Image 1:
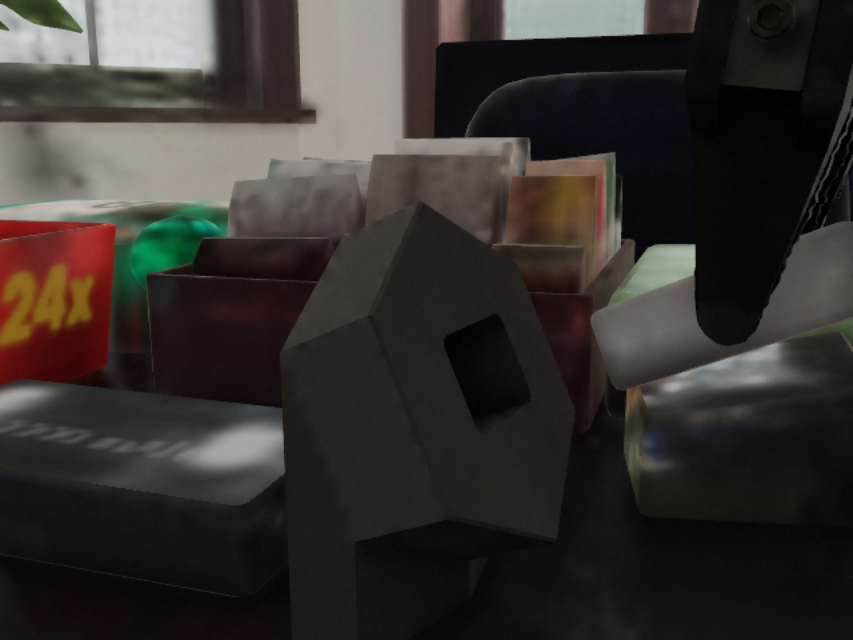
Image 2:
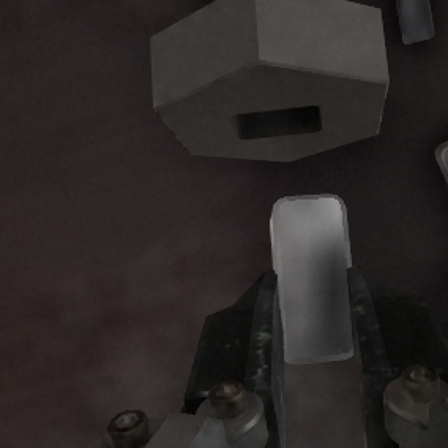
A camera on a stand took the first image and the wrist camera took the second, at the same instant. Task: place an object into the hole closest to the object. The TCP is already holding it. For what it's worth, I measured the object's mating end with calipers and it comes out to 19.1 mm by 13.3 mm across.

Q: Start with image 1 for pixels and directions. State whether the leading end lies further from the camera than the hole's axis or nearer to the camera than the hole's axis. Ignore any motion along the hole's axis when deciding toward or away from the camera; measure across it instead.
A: further
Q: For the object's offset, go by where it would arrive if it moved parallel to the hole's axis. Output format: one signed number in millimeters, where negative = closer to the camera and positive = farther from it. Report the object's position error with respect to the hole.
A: 6.0
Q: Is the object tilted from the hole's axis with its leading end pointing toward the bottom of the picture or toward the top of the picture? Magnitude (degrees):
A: 1 degree down
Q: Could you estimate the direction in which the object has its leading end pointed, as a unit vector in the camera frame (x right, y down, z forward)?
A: [-0.79, 0.33, 0.52]
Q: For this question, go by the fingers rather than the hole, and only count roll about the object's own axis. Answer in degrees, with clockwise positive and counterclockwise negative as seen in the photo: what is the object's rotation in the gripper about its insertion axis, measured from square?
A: +8°
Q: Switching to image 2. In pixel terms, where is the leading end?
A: [305, 200]
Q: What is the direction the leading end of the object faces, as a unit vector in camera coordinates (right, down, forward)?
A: [-0.08, -0.98, 0.18]
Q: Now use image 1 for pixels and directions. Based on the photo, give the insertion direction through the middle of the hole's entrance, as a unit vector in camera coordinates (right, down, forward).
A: [-0.80, 0.32, 0.52]
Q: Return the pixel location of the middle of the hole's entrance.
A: [490, 370]
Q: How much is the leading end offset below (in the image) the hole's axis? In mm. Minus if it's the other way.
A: 3.6
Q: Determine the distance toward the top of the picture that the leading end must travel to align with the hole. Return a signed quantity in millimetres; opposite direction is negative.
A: 3.6
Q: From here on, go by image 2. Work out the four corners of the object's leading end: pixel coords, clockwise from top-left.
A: [275, 195], [341, 191], [332, 205], [273, 208]
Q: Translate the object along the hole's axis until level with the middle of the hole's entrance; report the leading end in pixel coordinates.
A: [299, 127]
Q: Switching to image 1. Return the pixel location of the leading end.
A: [613, 351]
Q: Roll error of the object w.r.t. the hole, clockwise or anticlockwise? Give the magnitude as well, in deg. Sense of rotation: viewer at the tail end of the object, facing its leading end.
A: 10 degrees clockwise
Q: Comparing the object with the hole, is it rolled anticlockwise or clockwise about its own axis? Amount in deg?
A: 10 degrees clockwise
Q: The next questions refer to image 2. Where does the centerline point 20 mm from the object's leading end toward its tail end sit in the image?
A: [312, 275]
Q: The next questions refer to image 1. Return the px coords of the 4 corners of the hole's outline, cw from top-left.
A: [440, 338], [498, 311], [533, 399], [480, 437]
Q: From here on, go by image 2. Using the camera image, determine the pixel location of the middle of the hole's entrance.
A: [277, 124]
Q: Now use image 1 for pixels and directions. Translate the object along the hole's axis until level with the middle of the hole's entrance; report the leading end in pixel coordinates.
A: [511, 385]
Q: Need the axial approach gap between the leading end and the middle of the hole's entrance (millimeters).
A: 20.3
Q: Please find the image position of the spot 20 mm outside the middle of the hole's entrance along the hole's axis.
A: [592, 335]
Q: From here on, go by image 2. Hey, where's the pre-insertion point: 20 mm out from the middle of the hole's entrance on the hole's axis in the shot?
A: [283, 197]
